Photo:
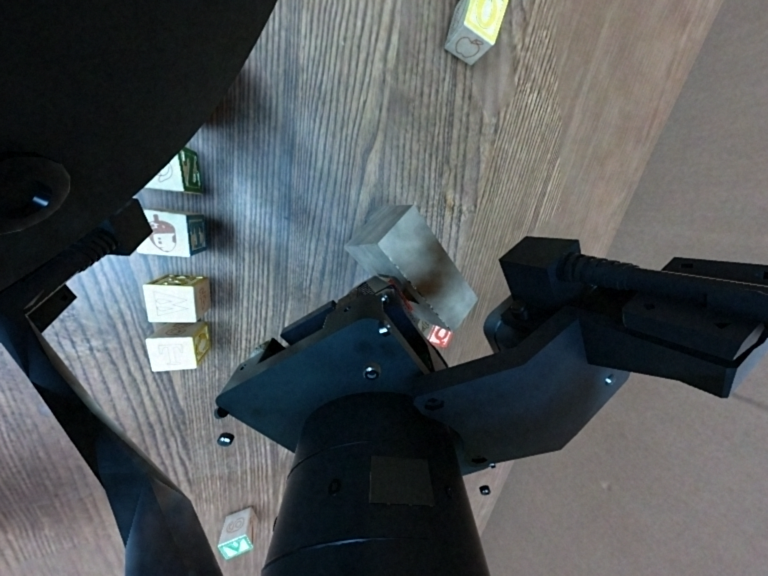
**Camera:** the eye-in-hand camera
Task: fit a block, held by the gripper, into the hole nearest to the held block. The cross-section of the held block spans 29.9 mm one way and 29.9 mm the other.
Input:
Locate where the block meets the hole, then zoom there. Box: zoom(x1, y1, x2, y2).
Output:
zoom(360, 250, 460, 350)
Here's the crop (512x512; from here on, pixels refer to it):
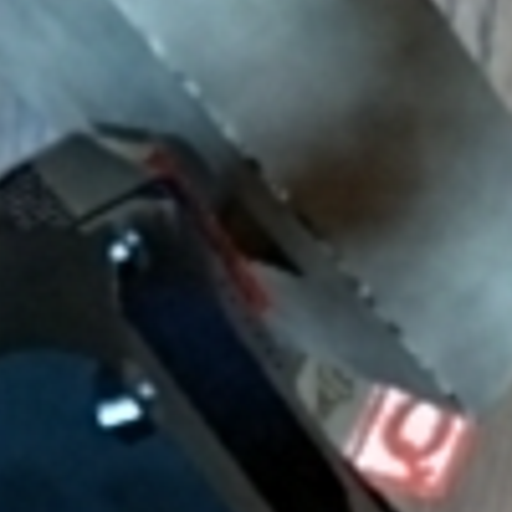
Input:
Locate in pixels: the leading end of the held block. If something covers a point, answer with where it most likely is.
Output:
x=175, y=214
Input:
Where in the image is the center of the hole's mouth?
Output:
x=191, y=196
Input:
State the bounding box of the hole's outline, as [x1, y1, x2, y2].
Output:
[83, 118, 308, 279]
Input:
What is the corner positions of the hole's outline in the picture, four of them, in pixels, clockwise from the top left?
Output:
x=83, y=118, x=183, y=136, x=308, y=279, x=198, y=243
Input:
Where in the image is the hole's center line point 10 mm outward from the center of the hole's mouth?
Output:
x=150, y=245
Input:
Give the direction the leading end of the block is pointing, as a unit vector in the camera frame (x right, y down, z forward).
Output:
[0.73, -0.65, 0.23]
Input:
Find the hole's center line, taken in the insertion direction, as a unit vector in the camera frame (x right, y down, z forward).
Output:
[0.63, -0.74, 0.23]
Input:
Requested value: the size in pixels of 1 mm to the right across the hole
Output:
6.6
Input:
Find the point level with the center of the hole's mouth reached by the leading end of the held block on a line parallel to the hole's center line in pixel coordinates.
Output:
x=195, y=190
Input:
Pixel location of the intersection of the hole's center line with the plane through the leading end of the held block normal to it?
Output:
x=172, y=219
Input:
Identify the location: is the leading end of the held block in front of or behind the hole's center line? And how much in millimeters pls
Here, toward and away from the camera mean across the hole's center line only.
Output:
Unclear from this view: probably between 9.0 mm in front and 4.0 mm behind. A closer look or another angle would help.
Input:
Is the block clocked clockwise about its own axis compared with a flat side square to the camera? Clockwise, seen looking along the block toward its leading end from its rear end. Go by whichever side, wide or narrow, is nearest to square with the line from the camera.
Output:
Yes
